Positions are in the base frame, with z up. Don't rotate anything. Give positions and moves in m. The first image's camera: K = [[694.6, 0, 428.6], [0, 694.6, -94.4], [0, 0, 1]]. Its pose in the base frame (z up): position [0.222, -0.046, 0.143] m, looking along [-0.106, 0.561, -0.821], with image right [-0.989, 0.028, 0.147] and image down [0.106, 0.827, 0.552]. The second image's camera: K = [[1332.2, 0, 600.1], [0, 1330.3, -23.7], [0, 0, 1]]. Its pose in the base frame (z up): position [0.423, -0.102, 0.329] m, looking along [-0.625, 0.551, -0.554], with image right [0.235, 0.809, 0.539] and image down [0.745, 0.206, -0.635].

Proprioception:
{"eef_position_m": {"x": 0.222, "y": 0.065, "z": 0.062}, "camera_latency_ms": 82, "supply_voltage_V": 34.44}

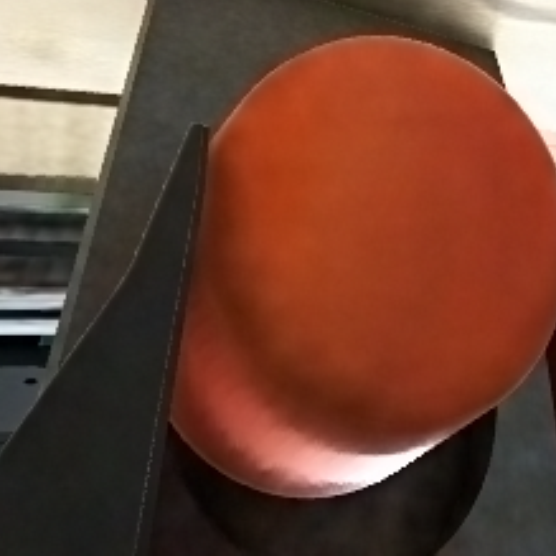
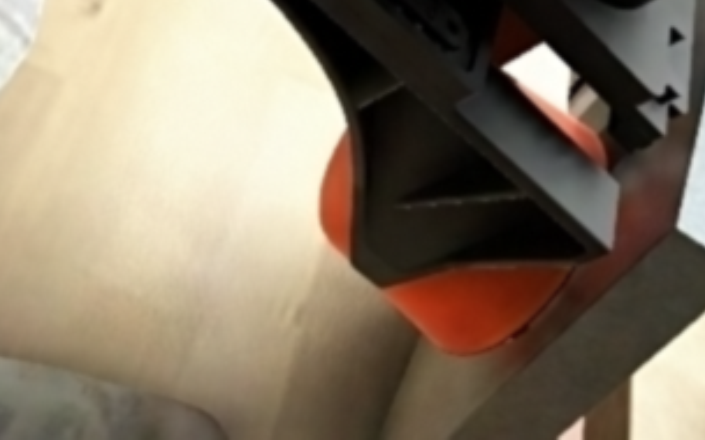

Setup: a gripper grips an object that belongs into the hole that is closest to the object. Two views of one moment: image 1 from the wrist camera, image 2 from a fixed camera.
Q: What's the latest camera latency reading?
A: 82 ms
